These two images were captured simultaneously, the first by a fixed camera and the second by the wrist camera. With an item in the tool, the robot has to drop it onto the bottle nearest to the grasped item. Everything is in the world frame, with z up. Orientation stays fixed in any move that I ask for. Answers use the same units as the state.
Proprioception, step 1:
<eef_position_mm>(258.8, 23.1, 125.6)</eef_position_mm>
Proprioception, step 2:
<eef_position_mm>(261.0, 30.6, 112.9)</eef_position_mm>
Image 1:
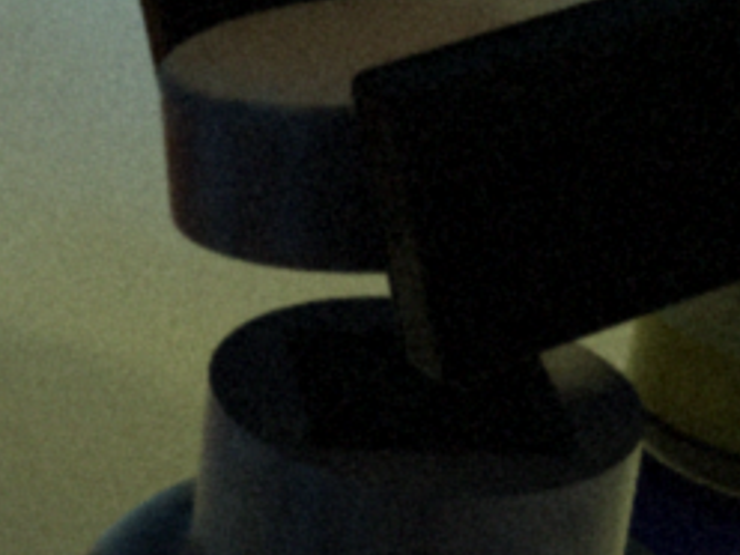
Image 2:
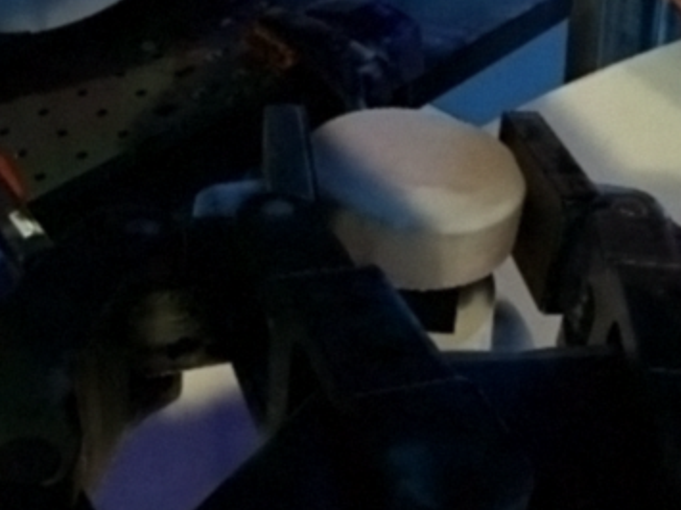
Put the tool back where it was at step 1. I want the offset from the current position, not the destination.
(-2.2, -7.5, 12.7)
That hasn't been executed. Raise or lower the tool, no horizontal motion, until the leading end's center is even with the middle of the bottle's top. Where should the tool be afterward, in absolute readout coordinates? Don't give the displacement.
(261.0, 30.6, 96.4)
